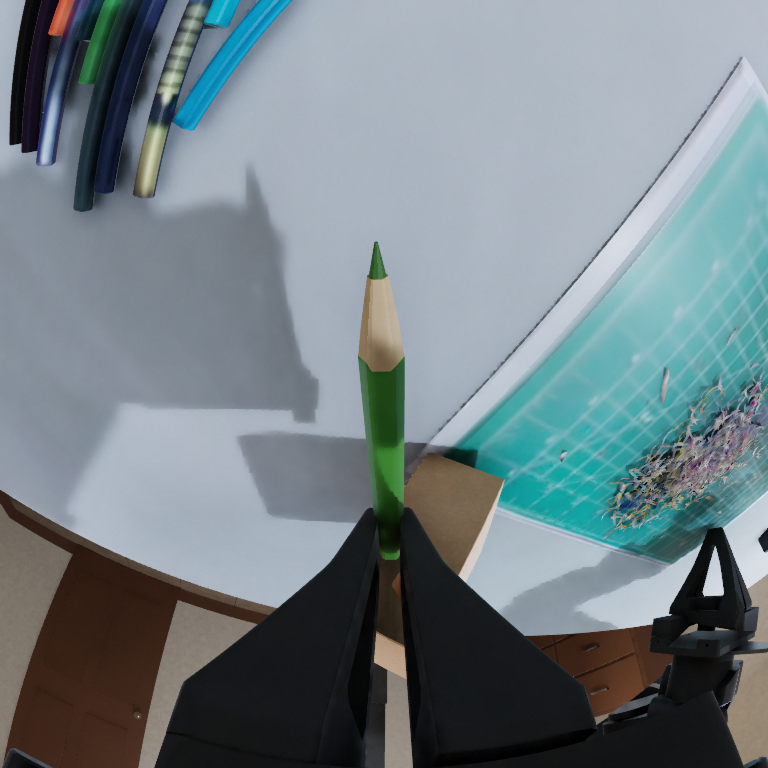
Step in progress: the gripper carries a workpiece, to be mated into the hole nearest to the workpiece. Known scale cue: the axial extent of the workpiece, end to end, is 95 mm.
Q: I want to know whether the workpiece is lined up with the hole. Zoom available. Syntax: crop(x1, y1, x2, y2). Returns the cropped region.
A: crop(330, 500, 470, 640)
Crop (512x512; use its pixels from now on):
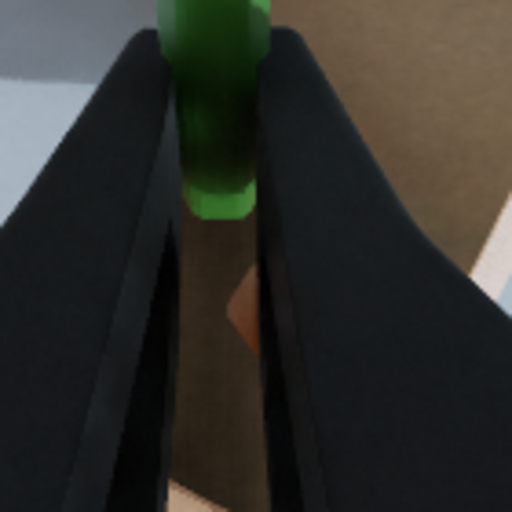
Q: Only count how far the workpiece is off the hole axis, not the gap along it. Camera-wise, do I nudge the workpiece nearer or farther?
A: nearer
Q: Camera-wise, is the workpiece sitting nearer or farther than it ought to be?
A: farther
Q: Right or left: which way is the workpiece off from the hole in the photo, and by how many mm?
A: Left, 5.9 mm
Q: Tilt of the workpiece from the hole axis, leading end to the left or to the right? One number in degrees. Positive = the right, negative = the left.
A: 0
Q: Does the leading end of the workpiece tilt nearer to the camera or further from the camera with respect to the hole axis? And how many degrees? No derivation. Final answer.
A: 4 degrees further
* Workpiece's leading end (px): [221, 183]
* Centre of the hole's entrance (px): [289, 308]
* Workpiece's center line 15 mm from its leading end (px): [217, 105]
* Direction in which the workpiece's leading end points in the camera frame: [0.03, 0.76, 0.65]
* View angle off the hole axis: 23 degrees
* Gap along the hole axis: 9.1 mm
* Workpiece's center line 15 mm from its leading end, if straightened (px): [217, 94]
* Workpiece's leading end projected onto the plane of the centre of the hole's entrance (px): [223, 229]
